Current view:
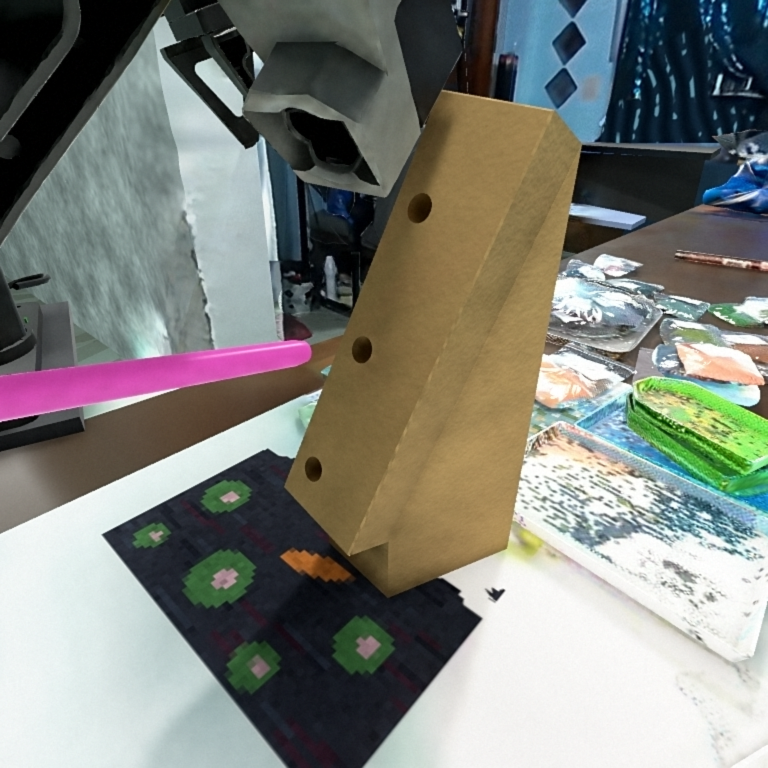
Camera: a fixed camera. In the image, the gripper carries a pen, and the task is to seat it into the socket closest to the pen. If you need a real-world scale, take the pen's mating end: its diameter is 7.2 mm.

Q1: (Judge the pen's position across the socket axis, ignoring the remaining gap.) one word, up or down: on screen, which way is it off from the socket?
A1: down
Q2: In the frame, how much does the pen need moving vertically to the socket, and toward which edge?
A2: 2.4 mm, toward the top edge
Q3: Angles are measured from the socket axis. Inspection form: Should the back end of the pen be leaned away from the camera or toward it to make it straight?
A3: The back end should be leaned 8° away from the camera.
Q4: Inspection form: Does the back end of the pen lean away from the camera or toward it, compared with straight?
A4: The back end leans 8° toward the camera.
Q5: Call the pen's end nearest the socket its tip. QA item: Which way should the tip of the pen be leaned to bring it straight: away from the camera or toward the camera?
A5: The tip should be leaned 8° toward the camera.
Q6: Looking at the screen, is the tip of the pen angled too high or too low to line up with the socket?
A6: Too high
